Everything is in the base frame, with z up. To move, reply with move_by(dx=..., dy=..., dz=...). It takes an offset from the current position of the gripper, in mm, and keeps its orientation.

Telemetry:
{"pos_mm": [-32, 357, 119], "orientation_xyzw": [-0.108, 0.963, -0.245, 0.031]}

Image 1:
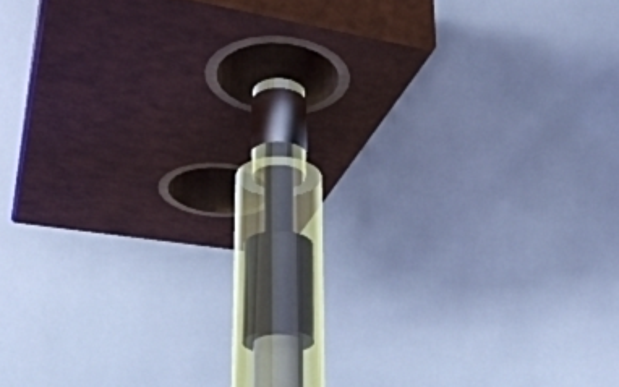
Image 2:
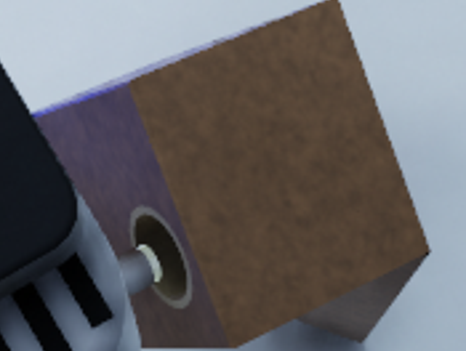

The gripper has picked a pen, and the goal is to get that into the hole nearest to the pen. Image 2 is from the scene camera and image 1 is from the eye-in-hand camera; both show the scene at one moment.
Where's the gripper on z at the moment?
119

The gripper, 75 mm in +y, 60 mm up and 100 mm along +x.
move_by(dx=100, dy=75, dz=60)
